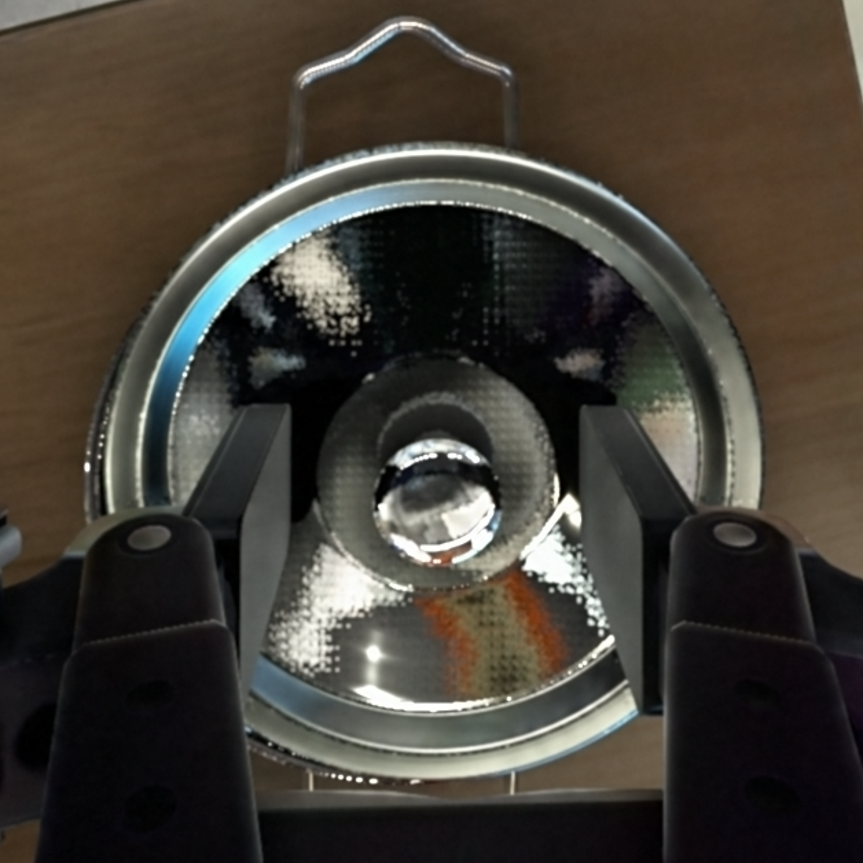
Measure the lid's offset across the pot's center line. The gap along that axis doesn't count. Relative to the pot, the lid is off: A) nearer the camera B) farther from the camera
A

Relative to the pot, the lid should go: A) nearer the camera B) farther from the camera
B

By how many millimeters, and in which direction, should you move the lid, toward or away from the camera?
5.5 mm away from the camera

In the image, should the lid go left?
Yes
